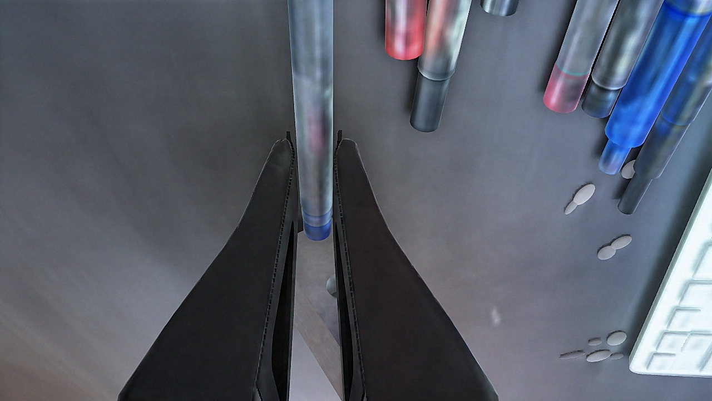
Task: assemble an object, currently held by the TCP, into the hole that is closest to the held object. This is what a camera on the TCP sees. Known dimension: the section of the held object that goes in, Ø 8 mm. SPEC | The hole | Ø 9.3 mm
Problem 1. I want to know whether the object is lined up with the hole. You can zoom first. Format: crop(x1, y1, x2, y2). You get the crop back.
crop(190, 110, 410, 330)
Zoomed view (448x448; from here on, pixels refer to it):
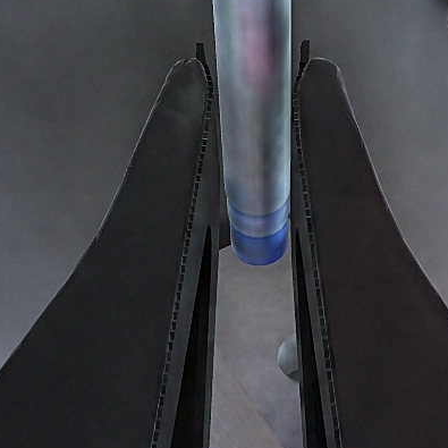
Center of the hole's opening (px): [309, 357]
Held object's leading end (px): [259, 245]
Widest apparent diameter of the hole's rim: 64 px
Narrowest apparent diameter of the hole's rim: 53 px
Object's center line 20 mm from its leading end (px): [256, 147]
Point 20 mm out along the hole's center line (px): [311, 276]
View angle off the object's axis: 37 degrees
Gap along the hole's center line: 22 mm
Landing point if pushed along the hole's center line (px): [262, 334]

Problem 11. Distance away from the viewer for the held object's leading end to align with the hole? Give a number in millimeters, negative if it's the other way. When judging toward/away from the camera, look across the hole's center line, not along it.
-4

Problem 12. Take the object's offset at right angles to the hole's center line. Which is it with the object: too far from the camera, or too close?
Too far from the camera, 4 mm.

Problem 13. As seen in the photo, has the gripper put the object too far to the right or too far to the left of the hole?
It has put it too far to the left.

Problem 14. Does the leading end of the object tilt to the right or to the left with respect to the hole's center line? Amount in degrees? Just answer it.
0 degrees

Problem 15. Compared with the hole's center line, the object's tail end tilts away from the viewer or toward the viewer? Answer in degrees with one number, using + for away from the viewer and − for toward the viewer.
0

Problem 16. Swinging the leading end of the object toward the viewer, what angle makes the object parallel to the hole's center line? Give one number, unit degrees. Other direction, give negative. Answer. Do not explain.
0
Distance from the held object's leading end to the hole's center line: 8 mm
